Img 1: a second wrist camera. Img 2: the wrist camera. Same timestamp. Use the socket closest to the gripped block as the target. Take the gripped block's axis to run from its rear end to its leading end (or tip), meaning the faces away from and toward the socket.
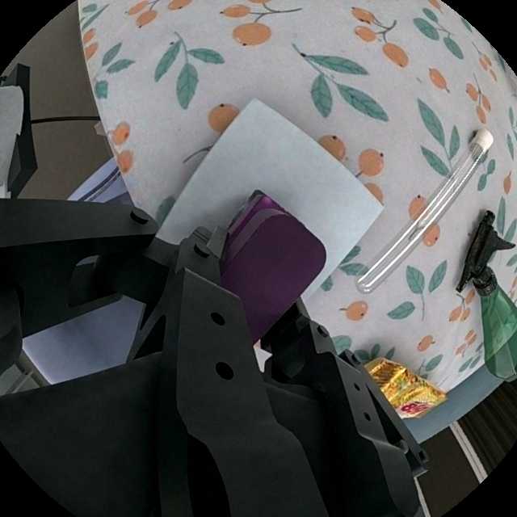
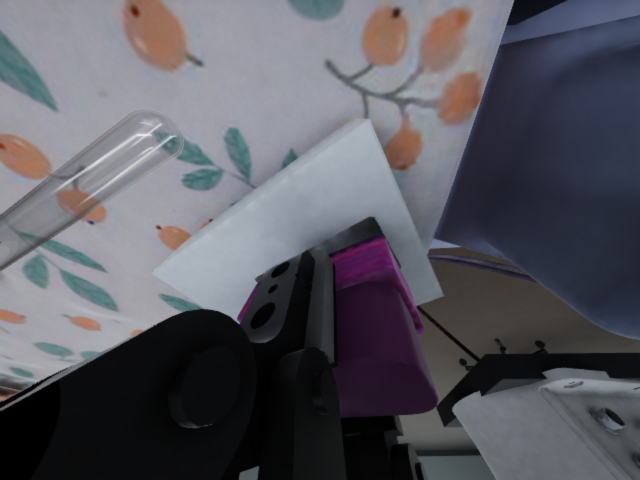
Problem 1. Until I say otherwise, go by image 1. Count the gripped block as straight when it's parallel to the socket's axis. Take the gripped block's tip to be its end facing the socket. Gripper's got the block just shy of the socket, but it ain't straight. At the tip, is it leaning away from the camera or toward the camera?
Away
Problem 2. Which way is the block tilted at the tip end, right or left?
Left
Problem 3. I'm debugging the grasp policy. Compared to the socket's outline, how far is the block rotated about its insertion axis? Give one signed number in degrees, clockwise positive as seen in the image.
2°
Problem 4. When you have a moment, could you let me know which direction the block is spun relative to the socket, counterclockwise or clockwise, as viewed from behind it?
Clockwise
